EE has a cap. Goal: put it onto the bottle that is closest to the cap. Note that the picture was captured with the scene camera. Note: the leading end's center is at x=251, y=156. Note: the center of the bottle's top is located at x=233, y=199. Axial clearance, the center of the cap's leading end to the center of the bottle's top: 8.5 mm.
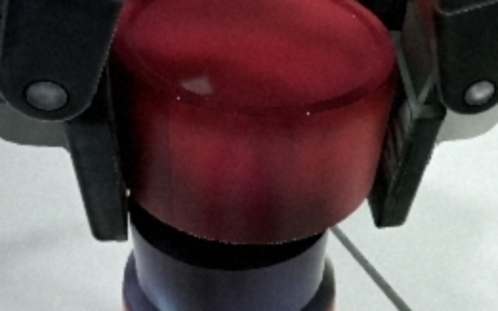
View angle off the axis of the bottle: 50.8°
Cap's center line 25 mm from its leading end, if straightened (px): x=256, y=40
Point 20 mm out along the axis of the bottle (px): x=234, y=116
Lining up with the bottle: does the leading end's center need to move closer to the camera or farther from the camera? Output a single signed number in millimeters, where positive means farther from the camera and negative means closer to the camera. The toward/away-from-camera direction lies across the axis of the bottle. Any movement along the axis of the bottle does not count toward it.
-3.9
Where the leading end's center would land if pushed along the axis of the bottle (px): x=250, y=188
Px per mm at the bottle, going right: 4.9
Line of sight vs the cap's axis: 51.9°
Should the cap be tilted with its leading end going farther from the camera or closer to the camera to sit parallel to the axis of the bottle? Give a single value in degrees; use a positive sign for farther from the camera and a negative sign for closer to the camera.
-2.6
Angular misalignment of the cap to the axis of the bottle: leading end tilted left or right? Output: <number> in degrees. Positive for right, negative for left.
-1.2
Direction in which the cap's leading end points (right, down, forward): [-0.17, 0.67, 0.72]
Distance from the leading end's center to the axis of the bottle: 5.2 mm
